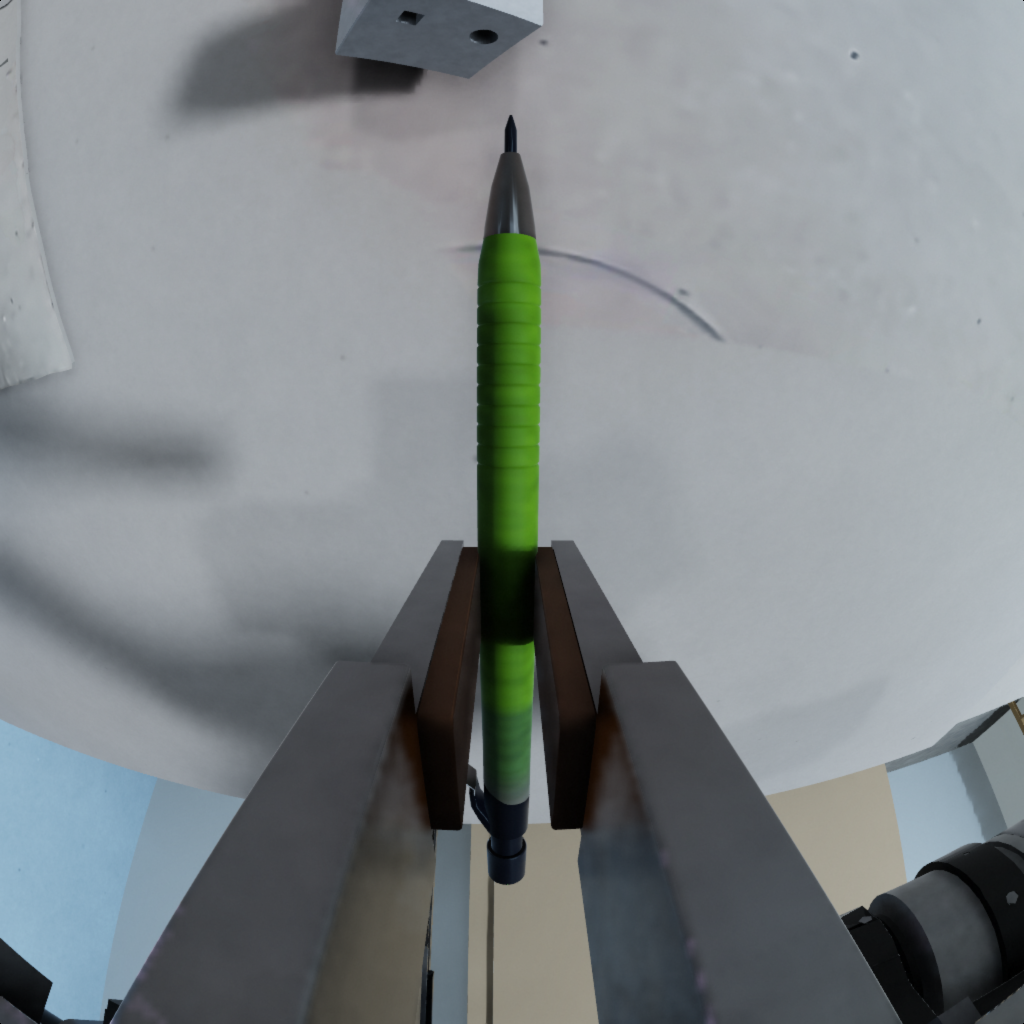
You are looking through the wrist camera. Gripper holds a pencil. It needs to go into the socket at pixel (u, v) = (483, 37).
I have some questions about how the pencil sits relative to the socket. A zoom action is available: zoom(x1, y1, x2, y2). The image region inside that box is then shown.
zoom(370, 0, 730, 360)
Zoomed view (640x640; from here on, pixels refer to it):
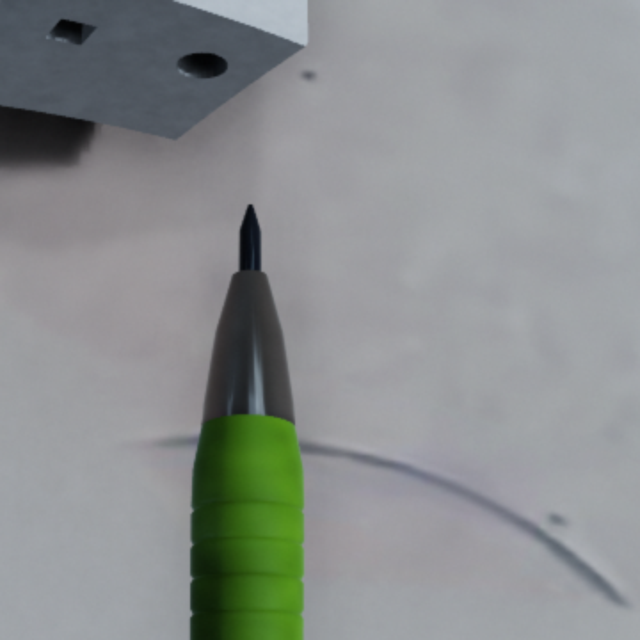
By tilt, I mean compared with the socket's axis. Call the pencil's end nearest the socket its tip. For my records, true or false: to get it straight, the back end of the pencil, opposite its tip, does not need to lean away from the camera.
False
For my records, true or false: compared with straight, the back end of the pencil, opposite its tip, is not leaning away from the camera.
True
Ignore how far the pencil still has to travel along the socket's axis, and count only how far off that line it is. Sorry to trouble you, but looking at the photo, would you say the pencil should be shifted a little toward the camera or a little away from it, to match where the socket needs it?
away
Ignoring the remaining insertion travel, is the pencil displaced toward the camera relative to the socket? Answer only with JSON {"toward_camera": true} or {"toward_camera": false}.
{"toward_camera": true}
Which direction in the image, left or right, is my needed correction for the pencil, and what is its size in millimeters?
Left, 5 mm
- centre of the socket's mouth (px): [201, 65]
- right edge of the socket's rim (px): [228, 65]
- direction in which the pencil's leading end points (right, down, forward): [0.01, -0.97, -0.25]
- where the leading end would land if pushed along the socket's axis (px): [252, 56]
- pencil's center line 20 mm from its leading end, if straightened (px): [248, 401]
